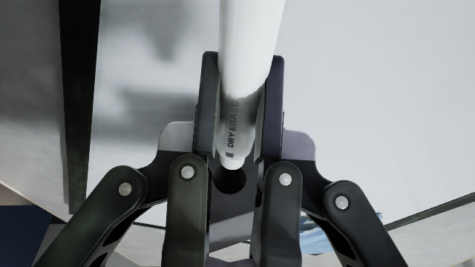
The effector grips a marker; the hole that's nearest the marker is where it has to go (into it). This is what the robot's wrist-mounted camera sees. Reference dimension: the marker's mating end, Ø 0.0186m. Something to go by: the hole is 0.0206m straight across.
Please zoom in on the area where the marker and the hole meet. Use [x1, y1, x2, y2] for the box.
[160, 67, 360, 267]
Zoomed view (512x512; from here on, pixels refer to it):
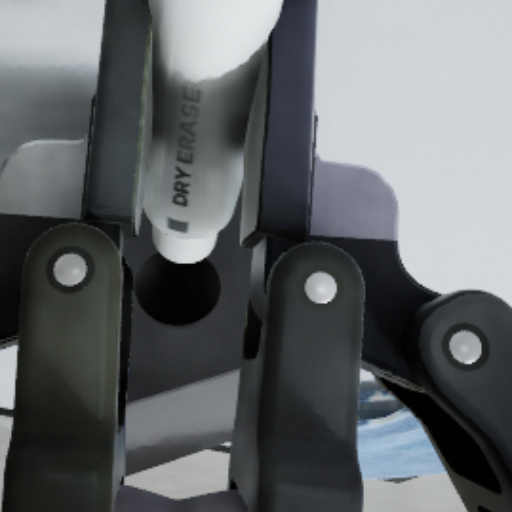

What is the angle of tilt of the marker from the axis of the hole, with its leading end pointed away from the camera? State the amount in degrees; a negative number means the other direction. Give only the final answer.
0

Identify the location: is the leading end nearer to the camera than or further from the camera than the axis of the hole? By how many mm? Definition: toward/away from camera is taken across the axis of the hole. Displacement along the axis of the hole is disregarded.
nearer, 1.9 mm

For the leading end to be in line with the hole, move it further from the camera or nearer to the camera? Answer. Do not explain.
further

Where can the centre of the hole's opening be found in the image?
(177, 285)

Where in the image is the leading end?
(184, 238)

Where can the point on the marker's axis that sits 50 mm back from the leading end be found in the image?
(205, 71)

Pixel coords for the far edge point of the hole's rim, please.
(181, 248)

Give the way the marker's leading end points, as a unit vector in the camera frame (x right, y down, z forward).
[-0.08, 0.59, 0.80]

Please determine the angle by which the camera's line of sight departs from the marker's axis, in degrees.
31 deg

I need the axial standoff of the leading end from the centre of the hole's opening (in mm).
25.1 mm

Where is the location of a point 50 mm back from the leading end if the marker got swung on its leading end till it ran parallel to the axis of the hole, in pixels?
(199, 69)

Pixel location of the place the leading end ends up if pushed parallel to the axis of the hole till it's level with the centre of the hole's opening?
(179, 293)
